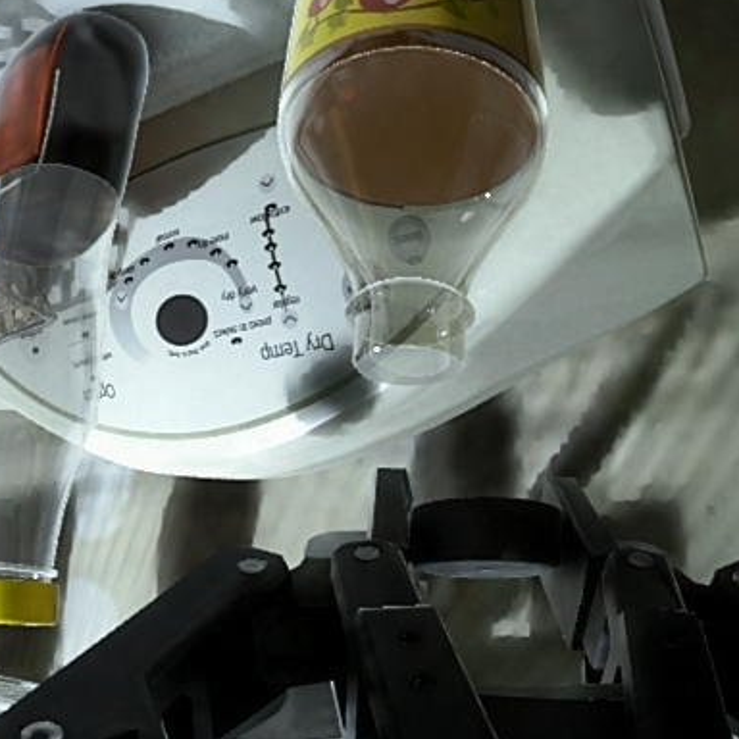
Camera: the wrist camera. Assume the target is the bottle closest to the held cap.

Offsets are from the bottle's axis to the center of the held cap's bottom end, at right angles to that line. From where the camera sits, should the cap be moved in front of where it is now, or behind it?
behind
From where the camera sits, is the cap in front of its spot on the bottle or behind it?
in front
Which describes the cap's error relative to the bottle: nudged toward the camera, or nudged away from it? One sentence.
It's nudged toward the camera.
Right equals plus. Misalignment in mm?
16.1 mm
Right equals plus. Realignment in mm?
-16.1 mm
